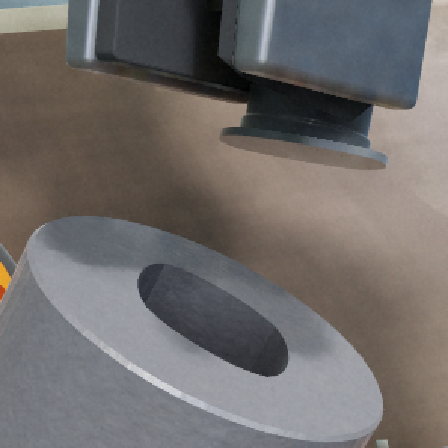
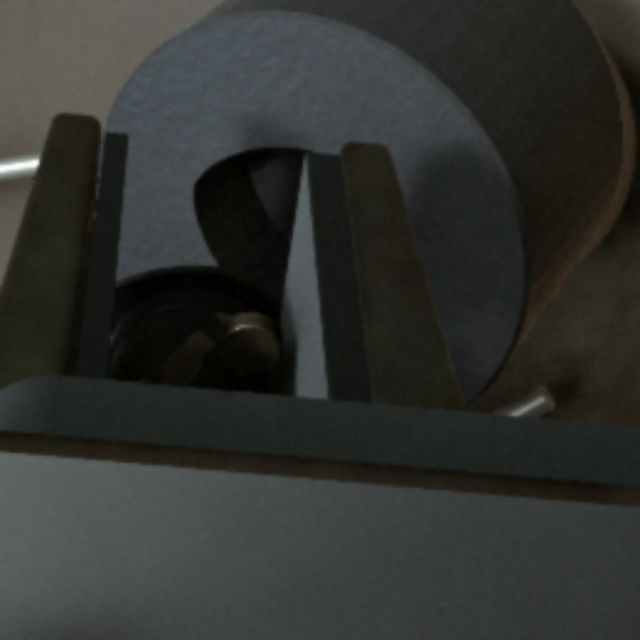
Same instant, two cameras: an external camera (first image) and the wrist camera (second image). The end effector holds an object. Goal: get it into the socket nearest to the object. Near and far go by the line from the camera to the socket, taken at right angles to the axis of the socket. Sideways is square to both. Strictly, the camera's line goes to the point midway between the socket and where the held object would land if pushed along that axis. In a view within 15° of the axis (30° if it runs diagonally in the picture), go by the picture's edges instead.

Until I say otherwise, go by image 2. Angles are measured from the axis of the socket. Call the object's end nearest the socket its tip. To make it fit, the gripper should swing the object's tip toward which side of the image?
Right
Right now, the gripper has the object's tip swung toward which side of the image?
Left
